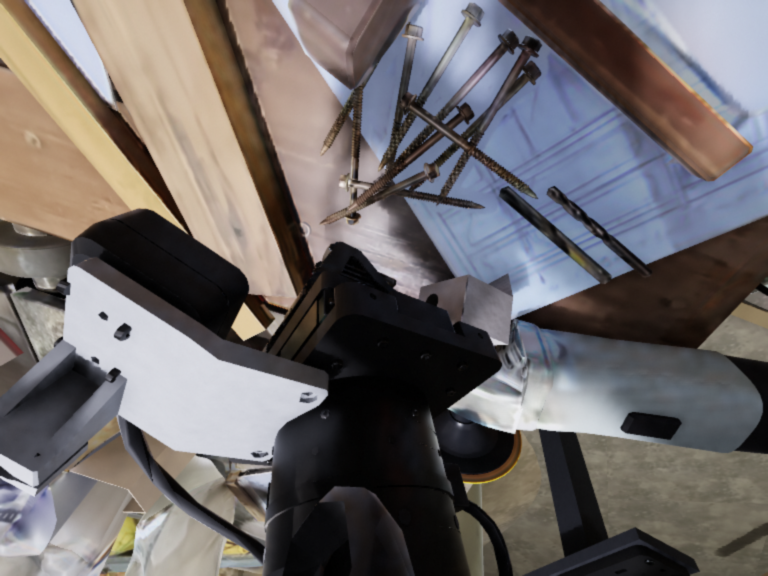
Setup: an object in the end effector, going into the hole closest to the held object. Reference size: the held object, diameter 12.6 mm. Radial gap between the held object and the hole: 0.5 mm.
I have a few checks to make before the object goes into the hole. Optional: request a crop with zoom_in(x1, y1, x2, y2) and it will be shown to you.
zoom_in(360, 240, 460, 340)
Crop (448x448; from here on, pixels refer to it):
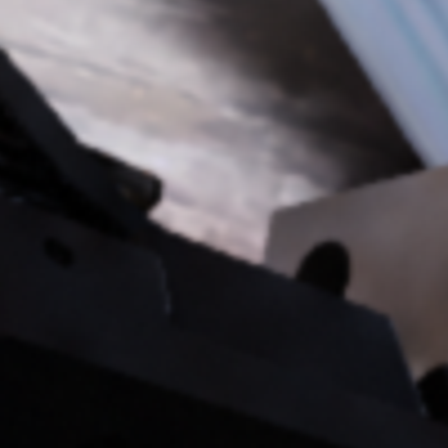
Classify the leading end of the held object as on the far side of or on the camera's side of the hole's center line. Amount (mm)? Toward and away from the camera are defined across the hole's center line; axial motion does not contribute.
far side, 1.9 mm
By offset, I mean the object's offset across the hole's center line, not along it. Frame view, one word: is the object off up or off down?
up
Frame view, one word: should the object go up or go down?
down
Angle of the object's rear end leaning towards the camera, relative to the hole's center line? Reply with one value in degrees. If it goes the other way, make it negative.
-2
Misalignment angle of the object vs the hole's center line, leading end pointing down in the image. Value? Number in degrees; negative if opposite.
0
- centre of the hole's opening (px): (319, 282)
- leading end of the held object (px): (153, 197)
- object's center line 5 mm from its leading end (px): (124, 184)
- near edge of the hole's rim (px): (345, 293)
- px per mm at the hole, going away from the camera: 4.0
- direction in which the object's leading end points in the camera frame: [0.83, 0.36, 0.43]
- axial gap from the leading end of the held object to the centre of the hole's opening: 30.2 mm
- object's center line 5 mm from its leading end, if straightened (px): (124, 184)
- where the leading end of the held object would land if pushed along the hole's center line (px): (317, 269)
